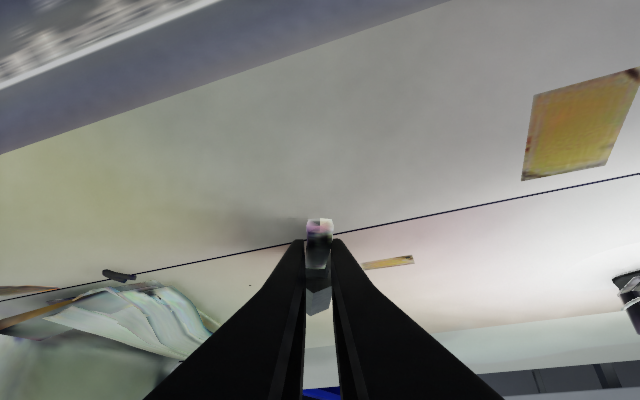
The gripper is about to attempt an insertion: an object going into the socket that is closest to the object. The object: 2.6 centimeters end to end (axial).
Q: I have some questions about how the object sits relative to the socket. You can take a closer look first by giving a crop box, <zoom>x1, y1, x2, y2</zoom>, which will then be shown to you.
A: <zoom>270, 210, 370, 310</zoom>
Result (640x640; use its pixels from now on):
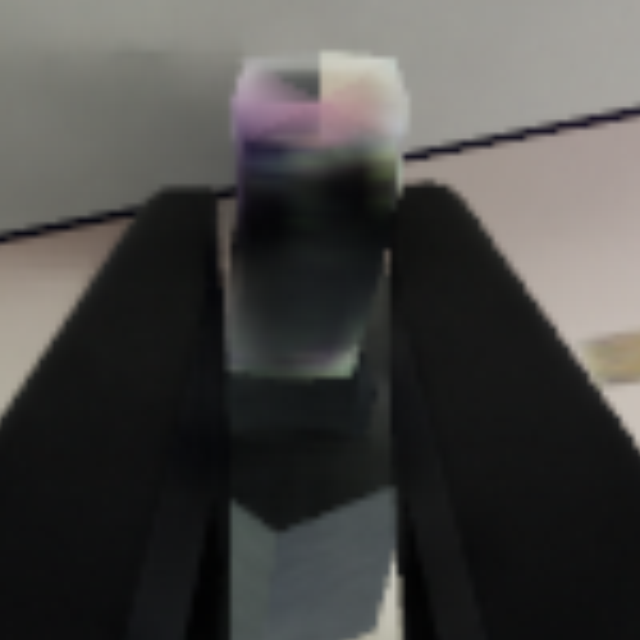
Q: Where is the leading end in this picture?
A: (290, 338)
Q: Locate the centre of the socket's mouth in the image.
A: (293, 394)
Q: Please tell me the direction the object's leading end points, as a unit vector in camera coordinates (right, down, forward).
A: [-0.06, 0.54, 0.84]
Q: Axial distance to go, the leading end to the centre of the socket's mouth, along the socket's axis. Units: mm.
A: 1.5 mm
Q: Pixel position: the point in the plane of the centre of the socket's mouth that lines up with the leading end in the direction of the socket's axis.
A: (288, 350)
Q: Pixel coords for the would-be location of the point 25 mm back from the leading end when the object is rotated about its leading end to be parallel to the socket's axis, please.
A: (318, 100)
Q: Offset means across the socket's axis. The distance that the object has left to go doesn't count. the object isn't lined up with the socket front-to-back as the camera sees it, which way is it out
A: back, away from the camera
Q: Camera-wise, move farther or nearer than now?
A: Nearer
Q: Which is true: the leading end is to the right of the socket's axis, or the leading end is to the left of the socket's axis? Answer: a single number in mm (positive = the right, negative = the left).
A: -0.5
